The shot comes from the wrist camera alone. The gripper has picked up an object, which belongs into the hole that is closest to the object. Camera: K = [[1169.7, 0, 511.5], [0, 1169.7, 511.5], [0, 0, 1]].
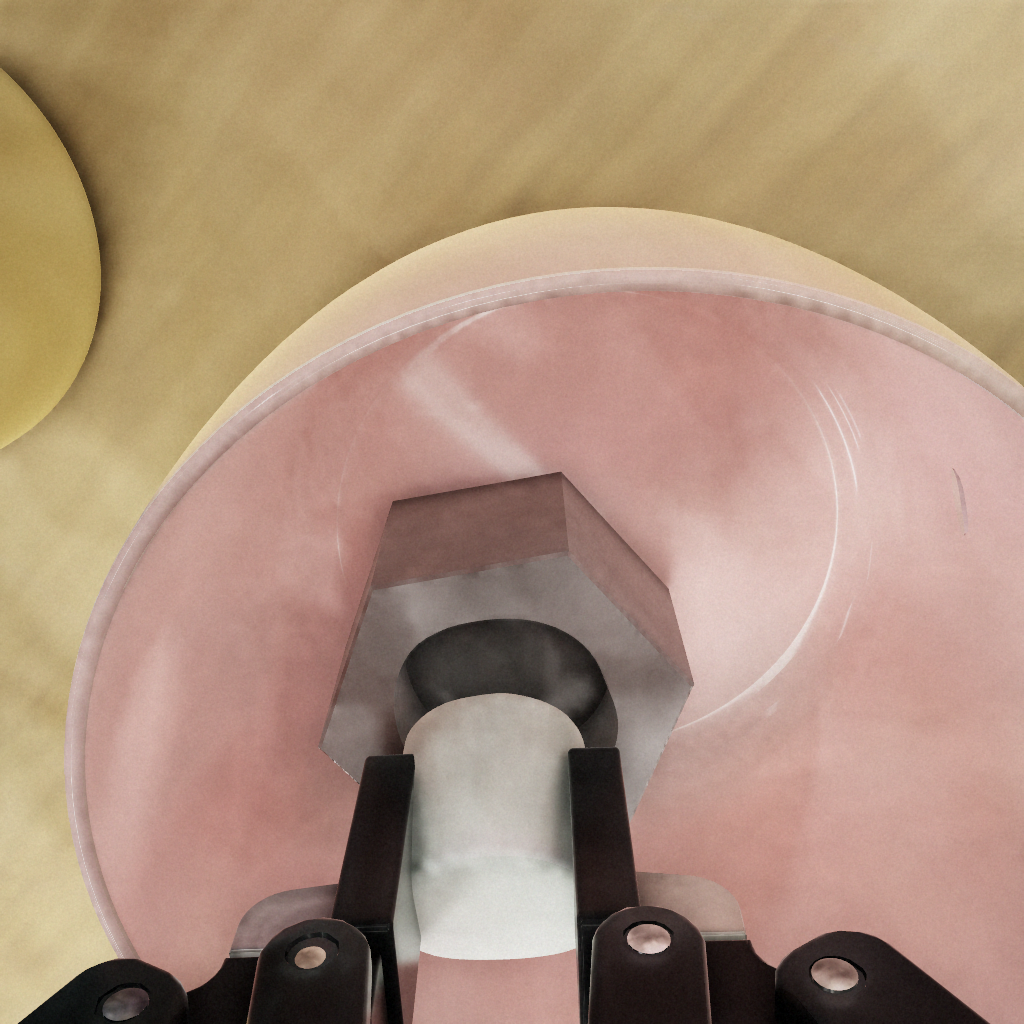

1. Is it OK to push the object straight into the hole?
Not yet. Swing the object's rear end 19° nearer to the camera, pivoting on its leading end. Move the object 2 mm nearer to the camera. Then guide it straight in.
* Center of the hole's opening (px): x=503, y=718
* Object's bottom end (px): x=497, y=745
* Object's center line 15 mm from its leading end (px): x=497, y=830
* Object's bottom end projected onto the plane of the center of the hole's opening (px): x=497, y=731
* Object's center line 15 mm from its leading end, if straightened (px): x=495, y=806
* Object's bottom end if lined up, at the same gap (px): x=503, y=732
